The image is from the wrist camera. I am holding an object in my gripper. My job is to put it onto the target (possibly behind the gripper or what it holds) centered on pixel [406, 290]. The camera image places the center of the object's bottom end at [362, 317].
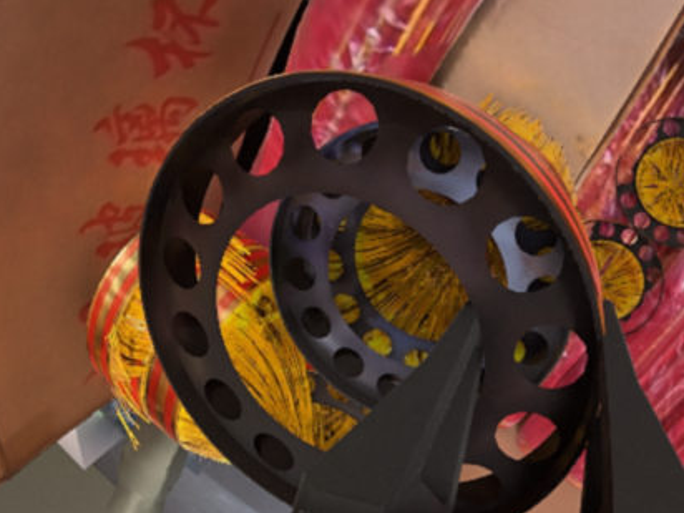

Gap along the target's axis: 63.2 mm
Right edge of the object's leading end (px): [600, 342]
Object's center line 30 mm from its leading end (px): [321, 357]

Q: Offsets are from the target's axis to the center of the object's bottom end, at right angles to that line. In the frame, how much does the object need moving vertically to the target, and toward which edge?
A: 13.6 mm, toward the bottom edge
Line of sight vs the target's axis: 29.1 degrees
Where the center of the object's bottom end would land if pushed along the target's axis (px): [418, 264]
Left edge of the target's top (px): [269, 278]
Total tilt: 1.0 degrees
